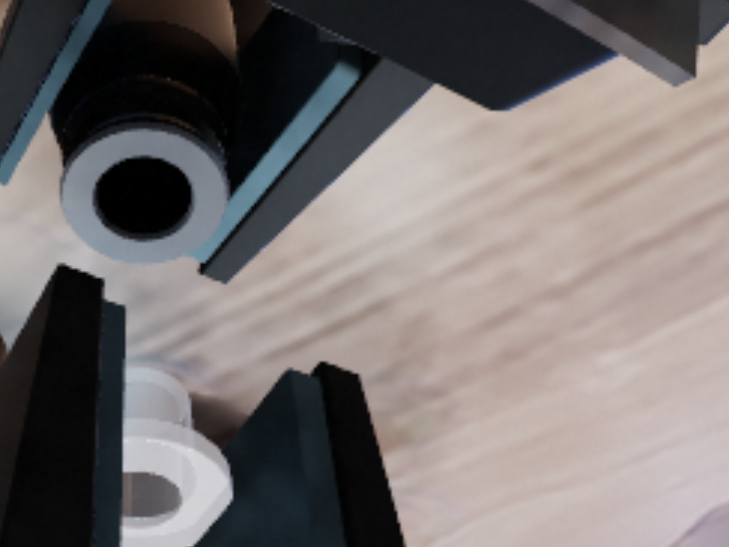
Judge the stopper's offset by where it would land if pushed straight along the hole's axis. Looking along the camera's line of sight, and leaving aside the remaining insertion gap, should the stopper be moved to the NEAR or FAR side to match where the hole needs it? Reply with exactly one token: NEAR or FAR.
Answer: NEAR
